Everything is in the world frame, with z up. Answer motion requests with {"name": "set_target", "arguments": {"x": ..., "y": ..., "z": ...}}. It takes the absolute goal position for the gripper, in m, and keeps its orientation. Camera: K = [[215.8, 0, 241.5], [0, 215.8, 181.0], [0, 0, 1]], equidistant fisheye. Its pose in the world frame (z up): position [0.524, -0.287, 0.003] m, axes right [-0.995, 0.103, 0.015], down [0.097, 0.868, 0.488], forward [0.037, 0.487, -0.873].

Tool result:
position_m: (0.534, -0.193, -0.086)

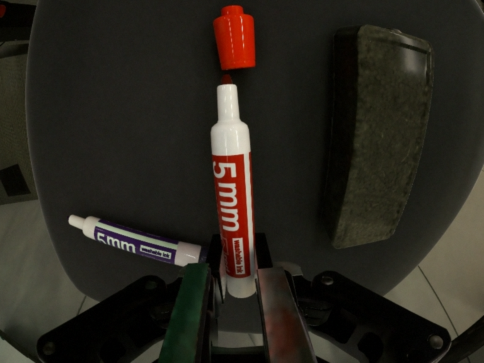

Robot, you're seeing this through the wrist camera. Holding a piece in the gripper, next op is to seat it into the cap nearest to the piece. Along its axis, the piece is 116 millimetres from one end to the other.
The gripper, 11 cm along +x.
{"name": "set_target", "arguments": {"x": 0.644, "y": -0.193, "z": -0.086}}
